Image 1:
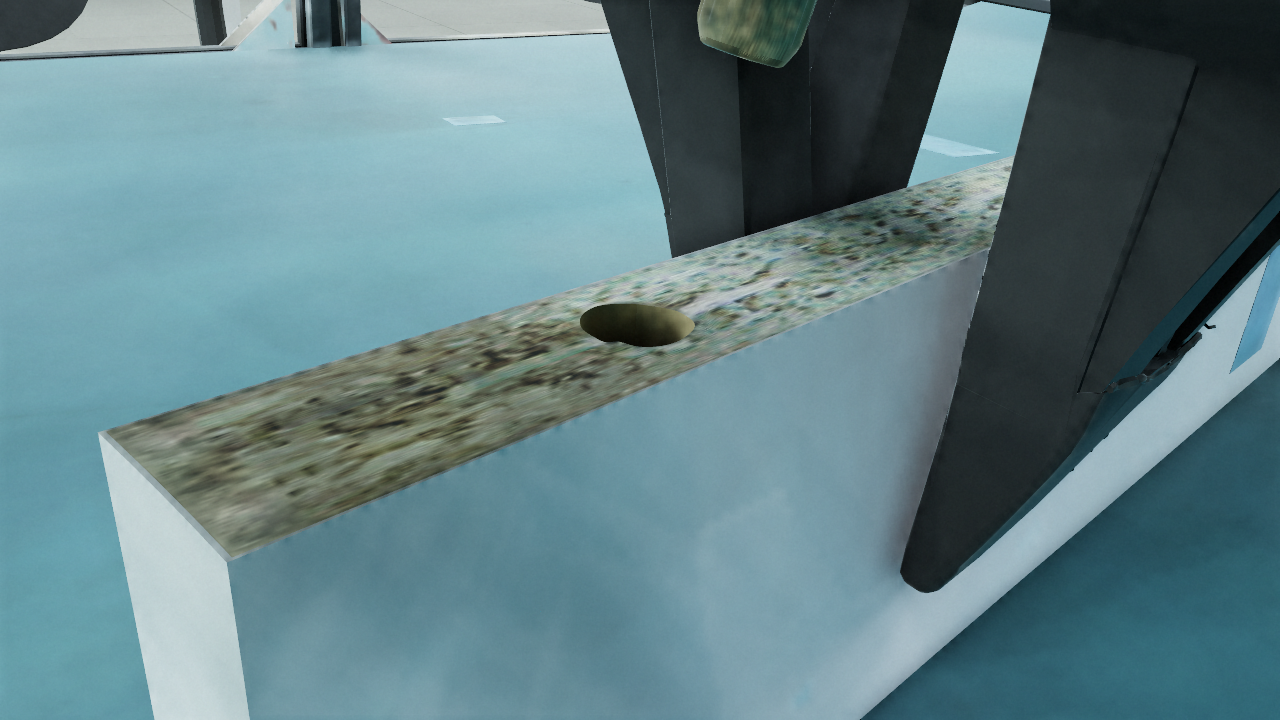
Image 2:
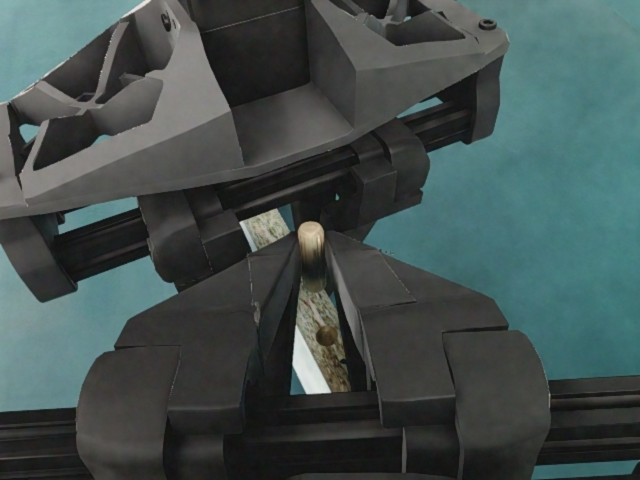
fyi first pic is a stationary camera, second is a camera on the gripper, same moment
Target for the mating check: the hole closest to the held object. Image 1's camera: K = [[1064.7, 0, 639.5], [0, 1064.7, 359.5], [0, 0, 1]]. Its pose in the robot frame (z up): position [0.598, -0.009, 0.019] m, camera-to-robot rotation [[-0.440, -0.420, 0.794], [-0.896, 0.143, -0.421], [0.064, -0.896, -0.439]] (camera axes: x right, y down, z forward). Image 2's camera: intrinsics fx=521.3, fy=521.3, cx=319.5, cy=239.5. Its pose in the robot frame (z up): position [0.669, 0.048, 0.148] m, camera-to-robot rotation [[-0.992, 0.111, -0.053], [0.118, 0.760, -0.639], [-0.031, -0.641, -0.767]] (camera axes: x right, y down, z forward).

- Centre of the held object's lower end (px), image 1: (740, 57)
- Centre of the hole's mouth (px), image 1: (637, 323)
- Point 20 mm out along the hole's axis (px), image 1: (657, 42)
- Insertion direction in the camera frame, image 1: [-0.06, 0.90, 0.44]
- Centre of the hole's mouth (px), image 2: (326, 335)
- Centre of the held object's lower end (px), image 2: (314, 287)
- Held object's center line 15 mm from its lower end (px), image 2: (312, 251)
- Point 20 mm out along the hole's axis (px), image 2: (325, 304)
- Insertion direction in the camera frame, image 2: [0.03, 0.64, 0.77]
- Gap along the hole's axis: 18 mm
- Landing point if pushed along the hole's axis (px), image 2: (316, 316)
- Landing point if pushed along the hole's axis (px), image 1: (715, 297)
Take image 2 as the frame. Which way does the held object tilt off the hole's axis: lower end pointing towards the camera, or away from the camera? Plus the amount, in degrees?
14° towards
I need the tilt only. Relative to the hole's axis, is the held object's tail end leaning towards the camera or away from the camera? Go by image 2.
Away
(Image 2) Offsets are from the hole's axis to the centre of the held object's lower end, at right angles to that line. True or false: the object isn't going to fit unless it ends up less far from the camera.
True
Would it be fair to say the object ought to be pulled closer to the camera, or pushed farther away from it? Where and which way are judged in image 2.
pulled
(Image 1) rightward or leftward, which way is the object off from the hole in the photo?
rightward
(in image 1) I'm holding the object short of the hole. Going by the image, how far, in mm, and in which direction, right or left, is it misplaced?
6 mm, right
